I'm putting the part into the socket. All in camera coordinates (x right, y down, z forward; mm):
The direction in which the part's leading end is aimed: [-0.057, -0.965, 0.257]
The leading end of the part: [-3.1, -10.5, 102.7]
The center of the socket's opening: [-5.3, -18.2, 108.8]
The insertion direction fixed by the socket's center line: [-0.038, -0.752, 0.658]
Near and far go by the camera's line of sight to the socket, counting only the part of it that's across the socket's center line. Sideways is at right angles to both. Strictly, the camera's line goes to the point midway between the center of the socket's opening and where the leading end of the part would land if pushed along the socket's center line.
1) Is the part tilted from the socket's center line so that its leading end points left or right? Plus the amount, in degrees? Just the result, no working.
2° left
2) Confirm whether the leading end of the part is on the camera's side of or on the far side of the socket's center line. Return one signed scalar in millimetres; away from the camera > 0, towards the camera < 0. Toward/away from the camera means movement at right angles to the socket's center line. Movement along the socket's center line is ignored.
0.5
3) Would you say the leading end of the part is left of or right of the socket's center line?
Right
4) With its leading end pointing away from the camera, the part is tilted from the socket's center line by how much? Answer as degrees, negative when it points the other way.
-26
